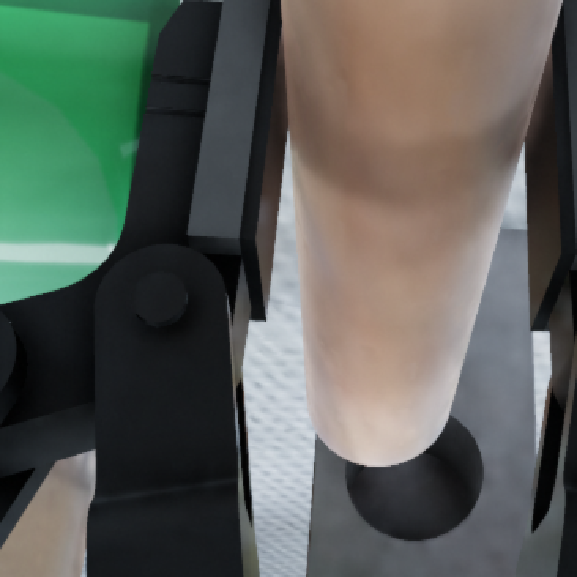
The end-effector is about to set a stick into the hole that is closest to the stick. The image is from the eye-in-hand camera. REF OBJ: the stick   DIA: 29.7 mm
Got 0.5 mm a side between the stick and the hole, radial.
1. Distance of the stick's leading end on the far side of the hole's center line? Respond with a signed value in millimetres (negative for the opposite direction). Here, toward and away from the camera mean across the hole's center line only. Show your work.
Leading end at (379,398), hole at (414,471)
Gap along the axis ≈ 24.1 mm
Pushed straight in, it lands at (376,435)
Its miss has a component of 31.2 px further from the camera
Scale that way ≈ 4.44 px/mm
Offset = 31.2 / 4.44 = 7.0 mm
Answer: 7.0

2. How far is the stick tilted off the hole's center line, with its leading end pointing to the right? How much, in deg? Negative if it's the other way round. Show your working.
Leading end at (379,398)
50 mm back along its center line: (388,308)
If it were straight, that would be at (387,301)
The difference has a component of 2.1 px to the right
At about 5.8 px/mm, that's 2.1 / 5.8 = 0.4 mm
Its back end leans asin(0.4 / 50) = 0° that way
Answer: 0

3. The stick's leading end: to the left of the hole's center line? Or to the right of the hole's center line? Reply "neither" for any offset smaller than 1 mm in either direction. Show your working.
Leading end at (379,398), hole at (414,471)
Gap along the axis ≈ 24.1 mm
Pushed straight in, it lands at (376,435)
Its miss has a component of 43.1 px to the left
Scale that way ≈ 4.47 px/mm
Offset = 43.1 / 4.47 = 9.6 mm
Answer: left

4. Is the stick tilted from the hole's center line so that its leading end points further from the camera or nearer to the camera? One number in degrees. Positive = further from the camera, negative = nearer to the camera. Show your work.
If it were straight, the stick would be seen about 19° from end-on
It's seen about 18° from end-on
Its back end leans 19 - 18 = 1° nearer to the camera, so its leading end points further from the camera
Answer: 1
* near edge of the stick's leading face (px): (369,469)
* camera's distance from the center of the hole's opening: 27.5 cm
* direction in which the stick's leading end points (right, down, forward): [-0.12, 0.51, 0.85]
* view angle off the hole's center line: 16°
